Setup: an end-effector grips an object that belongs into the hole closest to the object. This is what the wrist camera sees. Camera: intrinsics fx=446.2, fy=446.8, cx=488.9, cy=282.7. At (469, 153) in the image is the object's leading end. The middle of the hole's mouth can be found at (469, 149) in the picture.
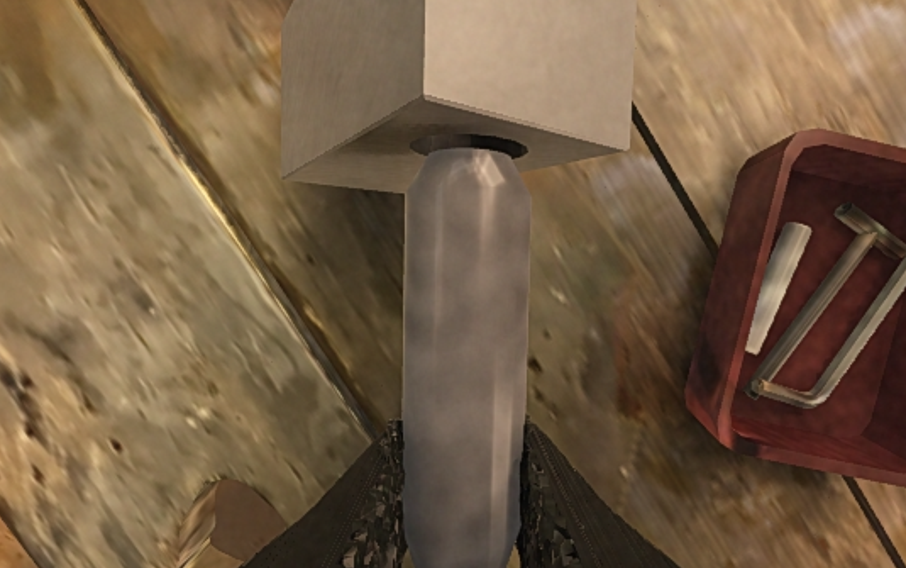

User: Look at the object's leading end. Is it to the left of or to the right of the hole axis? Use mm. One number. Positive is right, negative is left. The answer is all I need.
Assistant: 0.1
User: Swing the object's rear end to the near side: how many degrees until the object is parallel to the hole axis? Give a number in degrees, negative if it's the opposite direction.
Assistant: 0
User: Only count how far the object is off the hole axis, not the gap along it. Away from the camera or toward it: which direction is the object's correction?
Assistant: Away from the camera.
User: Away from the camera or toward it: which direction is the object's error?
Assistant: Toward the camera.
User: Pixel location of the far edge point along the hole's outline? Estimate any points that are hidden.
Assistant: (468, 162)
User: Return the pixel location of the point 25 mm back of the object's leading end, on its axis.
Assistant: (467, 285)
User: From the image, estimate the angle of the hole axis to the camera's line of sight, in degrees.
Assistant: 77°
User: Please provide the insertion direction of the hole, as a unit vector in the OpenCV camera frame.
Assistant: [0.03, -1.00, -0.06]
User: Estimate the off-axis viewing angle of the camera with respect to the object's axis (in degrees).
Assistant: 77°
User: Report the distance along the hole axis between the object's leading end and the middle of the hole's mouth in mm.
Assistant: 3.0 mm
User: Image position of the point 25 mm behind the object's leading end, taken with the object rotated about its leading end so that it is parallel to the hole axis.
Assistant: (466, 285)
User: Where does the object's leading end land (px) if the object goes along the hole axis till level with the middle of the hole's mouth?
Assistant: (470, 136)
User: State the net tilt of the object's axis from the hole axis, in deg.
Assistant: 0°
